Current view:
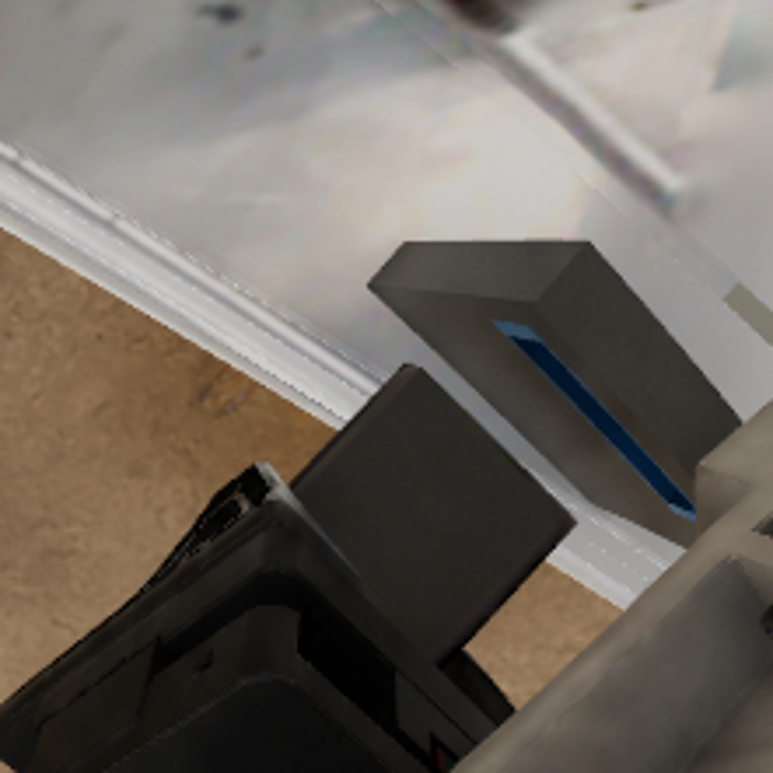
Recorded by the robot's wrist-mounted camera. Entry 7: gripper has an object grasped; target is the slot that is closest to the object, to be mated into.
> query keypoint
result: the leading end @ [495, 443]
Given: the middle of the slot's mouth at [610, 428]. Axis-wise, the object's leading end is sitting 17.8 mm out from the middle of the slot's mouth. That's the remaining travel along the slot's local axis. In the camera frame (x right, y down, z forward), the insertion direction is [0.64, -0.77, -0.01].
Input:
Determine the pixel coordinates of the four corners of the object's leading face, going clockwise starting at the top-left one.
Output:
[405, 361], [421, 366], [579, 522], [559, 511]

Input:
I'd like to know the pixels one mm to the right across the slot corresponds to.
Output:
4.7

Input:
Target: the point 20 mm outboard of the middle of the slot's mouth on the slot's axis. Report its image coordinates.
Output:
[551, 500]

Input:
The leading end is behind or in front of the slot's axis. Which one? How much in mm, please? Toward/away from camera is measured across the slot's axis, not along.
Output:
Can't tell exactly from this view: probably between 3 mm in front and 11 mm behind. I'd look again from closer, or from another side.

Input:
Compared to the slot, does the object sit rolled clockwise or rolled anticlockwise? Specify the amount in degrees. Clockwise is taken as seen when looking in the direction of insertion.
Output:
0.2 degrees clockwise

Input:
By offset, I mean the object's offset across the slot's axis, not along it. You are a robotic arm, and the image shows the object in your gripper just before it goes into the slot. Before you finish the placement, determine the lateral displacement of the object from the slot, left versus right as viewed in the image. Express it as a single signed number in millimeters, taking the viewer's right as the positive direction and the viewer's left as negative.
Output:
-17 mm

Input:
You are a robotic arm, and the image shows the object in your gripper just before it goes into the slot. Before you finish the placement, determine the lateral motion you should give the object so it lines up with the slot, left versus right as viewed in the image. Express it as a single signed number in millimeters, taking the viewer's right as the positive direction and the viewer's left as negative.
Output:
+17 mm

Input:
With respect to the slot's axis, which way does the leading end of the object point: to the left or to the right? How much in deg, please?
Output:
1.1 degrees right
